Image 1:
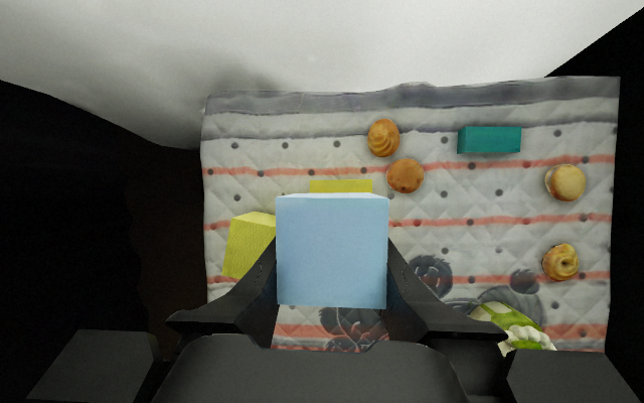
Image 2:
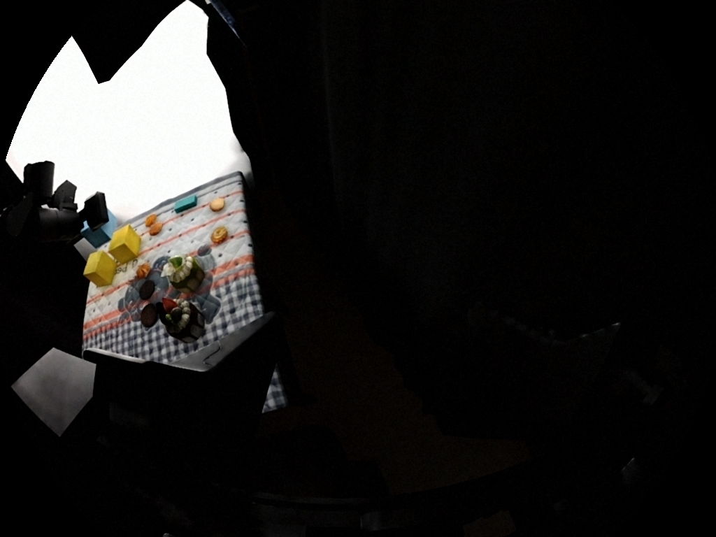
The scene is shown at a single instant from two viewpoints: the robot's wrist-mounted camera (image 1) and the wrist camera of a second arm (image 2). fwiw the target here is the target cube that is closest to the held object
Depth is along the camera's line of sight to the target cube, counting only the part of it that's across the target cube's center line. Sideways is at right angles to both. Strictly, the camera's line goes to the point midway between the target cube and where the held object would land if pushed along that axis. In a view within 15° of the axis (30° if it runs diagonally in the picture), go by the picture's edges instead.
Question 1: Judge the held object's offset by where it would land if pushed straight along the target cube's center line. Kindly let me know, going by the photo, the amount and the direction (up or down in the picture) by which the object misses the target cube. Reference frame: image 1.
Down, 12.5 mm
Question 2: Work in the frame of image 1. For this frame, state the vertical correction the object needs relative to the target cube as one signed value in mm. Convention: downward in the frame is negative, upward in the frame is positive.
+12.5 mm
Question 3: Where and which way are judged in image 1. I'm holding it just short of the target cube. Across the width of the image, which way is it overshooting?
To the left.
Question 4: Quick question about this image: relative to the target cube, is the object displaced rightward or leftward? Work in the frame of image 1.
It's displaced leftward.
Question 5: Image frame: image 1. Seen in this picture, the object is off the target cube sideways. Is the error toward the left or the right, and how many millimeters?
Toward the left, 8.1 mm
